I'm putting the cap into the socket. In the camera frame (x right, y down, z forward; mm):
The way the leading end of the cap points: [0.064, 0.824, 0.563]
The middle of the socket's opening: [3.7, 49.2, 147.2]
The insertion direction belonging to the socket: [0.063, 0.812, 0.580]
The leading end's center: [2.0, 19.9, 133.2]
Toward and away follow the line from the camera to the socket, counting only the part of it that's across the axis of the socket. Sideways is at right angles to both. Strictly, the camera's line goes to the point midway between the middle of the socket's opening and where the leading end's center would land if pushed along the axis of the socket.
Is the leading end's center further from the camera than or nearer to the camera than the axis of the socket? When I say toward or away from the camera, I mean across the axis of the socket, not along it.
Further

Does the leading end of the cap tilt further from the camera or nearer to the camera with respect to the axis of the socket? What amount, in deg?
Nearer, 1.2 degrees

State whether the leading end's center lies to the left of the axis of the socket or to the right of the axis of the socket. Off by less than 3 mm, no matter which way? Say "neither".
neither
